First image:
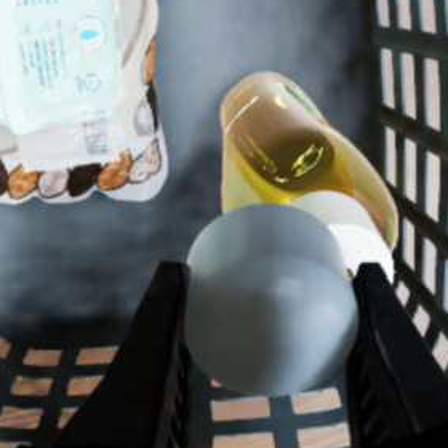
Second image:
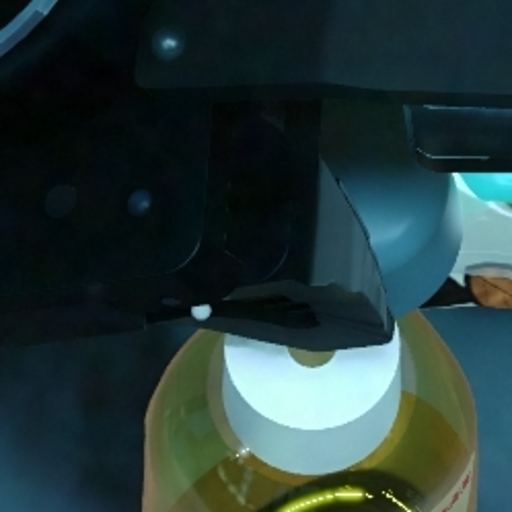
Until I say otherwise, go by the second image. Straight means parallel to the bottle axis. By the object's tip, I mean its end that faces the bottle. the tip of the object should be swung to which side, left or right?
left

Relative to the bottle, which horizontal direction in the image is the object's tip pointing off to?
Right

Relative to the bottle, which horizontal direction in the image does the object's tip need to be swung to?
Left

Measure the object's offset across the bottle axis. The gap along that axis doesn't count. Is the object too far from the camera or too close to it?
Too far from the camera, by 17.1 mm.

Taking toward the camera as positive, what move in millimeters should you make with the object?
17.1 mm

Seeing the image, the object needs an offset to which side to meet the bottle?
The left
